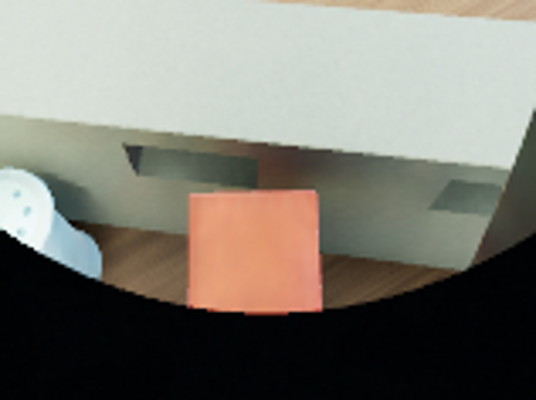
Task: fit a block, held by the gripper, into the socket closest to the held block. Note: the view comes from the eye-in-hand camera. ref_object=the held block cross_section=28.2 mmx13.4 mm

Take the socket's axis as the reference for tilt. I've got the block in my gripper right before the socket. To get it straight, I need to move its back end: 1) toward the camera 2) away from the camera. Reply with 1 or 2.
1
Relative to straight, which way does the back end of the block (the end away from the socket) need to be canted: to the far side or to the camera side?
Camera side
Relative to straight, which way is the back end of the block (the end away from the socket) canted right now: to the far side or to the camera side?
Far side
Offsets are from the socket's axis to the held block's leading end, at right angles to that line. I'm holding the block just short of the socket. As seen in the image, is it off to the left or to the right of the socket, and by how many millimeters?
To the right, 15.4 mm
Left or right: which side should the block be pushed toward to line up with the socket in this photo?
left
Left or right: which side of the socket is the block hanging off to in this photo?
right
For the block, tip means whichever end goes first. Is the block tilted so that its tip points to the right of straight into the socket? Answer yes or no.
no
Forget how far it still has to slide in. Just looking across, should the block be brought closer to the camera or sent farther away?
farther away
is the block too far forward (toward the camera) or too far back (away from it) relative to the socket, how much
too far forward, 8.0 mm
